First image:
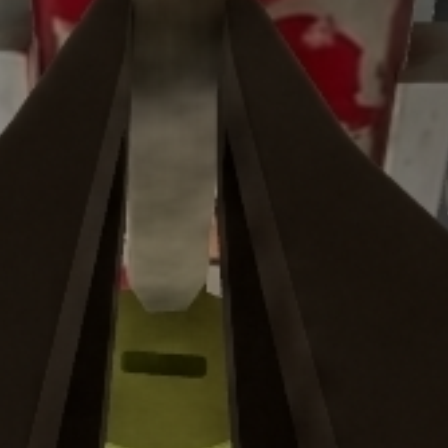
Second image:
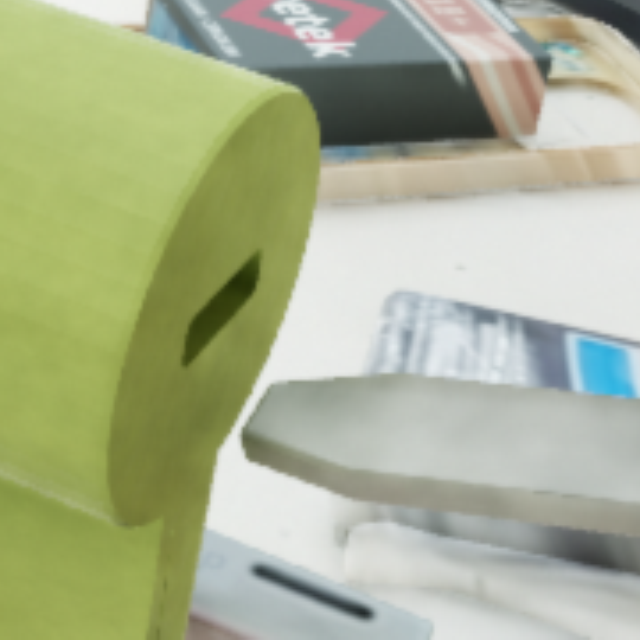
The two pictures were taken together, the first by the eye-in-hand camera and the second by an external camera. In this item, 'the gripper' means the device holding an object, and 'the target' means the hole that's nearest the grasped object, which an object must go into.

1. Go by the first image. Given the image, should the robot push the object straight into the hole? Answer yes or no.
No. Swing the object's back end 18 degrees to the far side, pivoting on its leading end. Twist it 11 degrees clockwise, as seen from its back end. Shift the object 9.5 mm to the near side. Then slide it straight in.
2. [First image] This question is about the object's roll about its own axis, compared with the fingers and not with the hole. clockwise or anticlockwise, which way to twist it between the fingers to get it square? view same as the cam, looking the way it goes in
clockwise
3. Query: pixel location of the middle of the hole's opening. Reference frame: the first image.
[163, 364]
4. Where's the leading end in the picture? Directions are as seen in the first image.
[166, 304]
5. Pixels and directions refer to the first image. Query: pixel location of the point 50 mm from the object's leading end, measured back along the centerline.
[172, 138]
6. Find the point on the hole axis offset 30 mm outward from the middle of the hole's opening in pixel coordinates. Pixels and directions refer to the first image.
[166, 230]
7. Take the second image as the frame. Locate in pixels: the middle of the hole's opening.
[223, 306]
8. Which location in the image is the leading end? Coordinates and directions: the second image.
[255, 420]
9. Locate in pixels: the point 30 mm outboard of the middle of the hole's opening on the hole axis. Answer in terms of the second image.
[584, 444]
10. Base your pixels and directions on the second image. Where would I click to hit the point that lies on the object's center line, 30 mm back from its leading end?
[615, 461]
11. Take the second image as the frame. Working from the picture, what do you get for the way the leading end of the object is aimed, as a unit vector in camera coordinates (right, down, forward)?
[-0.92, -0.01, 0.39]
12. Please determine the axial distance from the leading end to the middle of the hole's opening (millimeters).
4.1 mm
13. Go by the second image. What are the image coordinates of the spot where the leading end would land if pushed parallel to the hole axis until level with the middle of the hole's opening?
[209, 402]
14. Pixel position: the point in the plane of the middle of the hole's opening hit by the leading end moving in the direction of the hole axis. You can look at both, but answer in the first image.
[166, 320]
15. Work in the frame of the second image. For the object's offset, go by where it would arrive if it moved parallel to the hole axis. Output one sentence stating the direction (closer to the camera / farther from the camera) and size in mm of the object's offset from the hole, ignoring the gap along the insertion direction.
The object is 6.1 mm farther from the camera.
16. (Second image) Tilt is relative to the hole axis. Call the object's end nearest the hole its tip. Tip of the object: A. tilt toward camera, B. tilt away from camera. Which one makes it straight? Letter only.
A
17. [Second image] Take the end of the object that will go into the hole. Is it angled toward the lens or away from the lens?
Away from the lens
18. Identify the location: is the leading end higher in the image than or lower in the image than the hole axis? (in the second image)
Lower
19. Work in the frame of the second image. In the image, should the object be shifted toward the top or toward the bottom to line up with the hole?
Toward the top
